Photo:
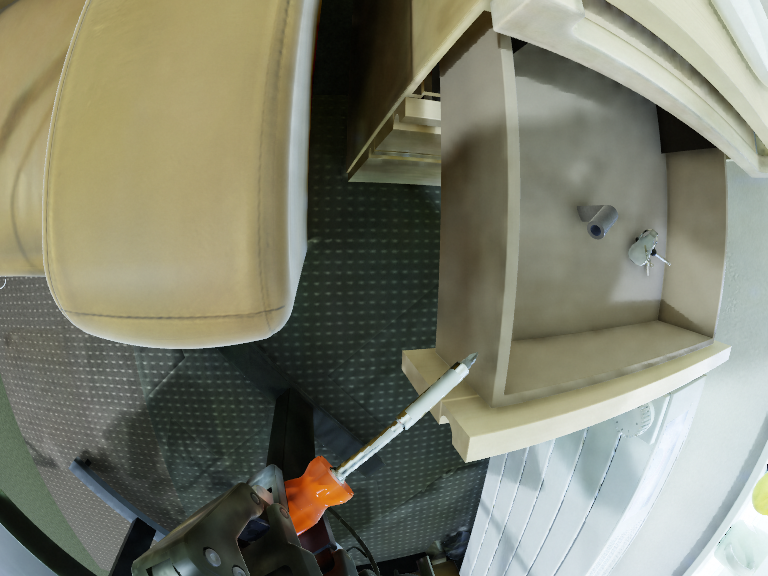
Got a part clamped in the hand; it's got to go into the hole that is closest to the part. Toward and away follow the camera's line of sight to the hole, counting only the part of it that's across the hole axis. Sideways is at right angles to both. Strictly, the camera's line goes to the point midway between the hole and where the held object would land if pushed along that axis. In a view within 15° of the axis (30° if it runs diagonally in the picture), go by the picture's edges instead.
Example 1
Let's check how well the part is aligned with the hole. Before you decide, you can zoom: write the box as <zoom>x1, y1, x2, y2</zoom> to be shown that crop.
<zoom>380, 180, 660, 460</zoom>
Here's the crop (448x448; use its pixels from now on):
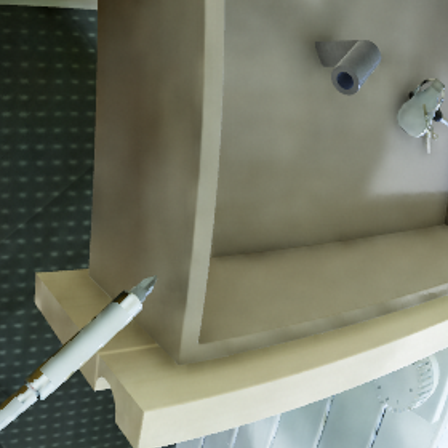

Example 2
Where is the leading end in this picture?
[156, 276]

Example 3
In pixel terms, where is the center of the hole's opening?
[345, 80]

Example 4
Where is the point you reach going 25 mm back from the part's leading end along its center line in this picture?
[108, 322]

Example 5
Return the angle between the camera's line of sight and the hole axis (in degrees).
38

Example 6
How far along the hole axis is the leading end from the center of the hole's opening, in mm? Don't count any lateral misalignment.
154.7 mm

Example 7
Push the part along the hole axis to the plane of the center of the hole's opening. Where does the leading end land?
[346, 78]

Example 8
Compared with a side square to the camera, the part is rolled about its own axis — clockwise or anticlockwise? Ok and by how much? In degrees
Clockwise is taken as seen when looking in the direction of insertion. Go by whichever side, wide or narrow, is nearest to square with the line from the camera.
16 degrees anticlockwise
